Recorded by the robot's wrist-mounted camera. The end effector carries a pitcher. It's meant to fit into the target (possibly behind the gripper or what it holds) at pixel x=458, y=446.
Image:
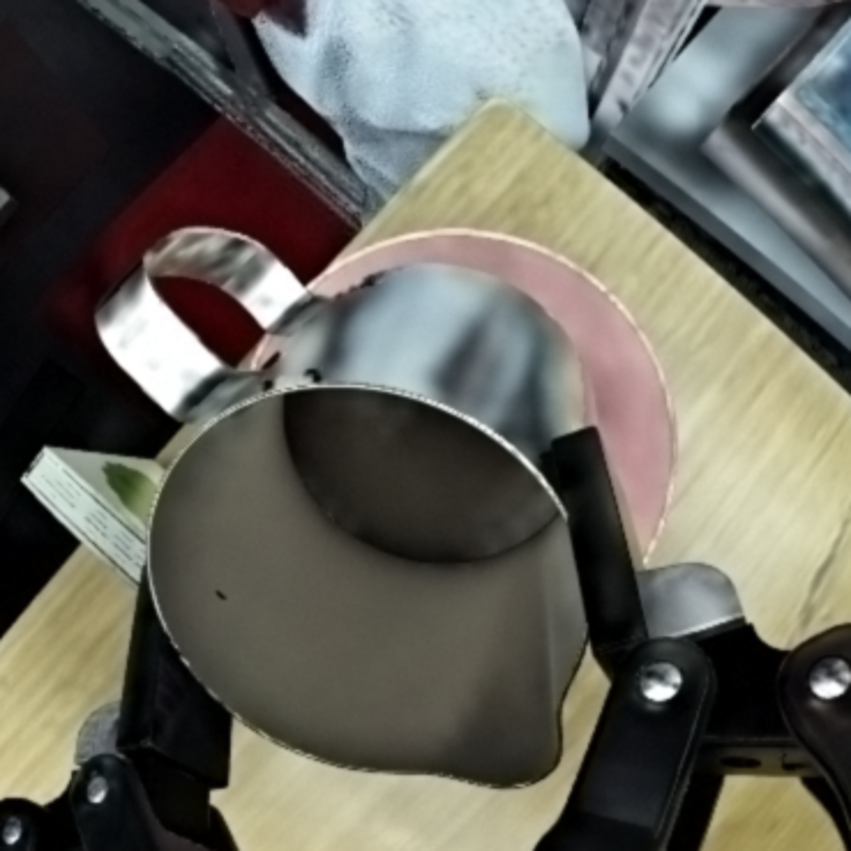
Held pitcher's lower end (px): (434, 423)
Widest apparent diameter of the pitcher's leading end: 319 px
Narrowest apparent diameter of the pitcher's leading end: 297 px
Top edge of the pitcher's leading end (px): (424, 262)
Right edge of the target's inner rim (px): (672, 443)
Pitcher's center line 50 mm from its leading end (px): (397, 510)
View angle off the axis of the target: 4 deg
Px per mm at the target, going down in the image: 3.6
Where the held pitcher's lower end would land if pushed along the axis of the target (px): (431, 431)
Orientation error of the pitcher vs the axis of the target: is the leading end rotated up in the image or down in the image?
Up
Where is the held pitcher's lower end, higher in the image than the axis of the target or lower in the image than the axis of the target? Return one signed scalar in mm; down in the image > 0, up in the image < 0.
-4.0
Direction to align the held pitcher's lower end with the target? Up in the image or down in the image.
Down
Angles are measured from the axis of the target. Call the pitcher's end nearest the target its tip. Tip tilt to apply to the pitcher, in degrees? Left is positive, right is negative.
+9°
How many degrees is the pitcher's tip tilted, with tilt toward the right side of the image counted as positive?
9°
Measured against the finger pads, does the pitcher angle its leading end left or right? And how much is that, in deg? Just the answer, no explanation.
0 deg
